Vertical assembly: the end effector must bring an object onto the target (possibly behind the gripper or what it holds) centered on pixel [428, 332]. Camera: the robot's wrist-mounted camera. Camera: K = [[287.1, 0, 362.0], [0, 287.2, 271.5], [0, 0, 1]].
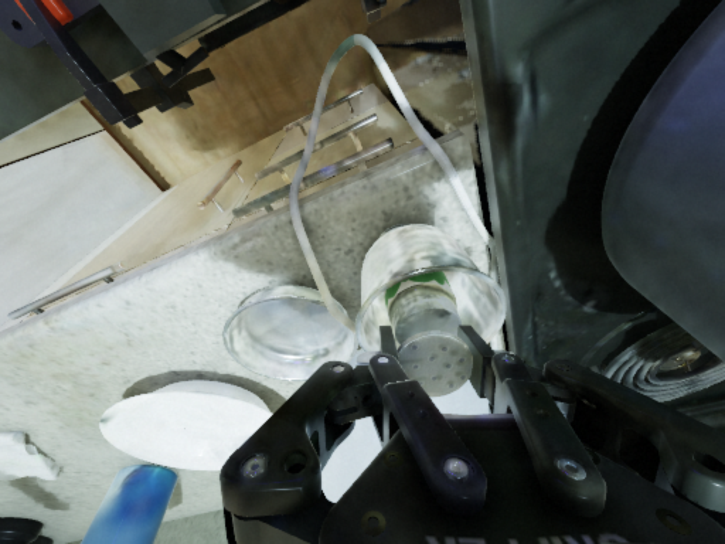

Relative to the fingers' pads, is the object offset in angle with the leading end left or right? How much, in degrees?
Can't tell exactly from this view: probably between 17° left and 16° right. I'd look again from closer, or from another side.
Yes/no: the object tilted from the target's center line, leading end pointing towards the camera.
No
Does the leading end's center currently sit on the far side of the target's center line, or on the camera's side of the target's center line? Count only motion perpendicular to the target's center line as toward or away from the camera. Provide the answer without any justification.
Camera's side
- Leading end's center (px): [431, 361]
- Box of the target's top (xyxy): [395, 308, 462, 352]
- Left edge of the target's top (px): [396, 340]
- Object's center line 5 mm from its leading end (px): [433, 368]
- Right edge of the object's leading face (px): [470, 352]
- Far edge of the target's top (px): [434, 351]
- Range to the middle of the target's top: 18.4 cm
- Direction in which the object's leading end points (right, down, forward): [0.03, -0.39, 0.92]
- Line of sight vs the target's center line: 52°
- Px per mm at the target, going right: 1.7
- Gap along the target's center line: 28.4 mm
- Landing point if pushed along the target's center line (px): [419, 319]
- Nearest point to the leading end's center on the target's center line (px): [441, 374]
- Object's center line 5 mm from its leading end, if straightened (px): [434, 370]
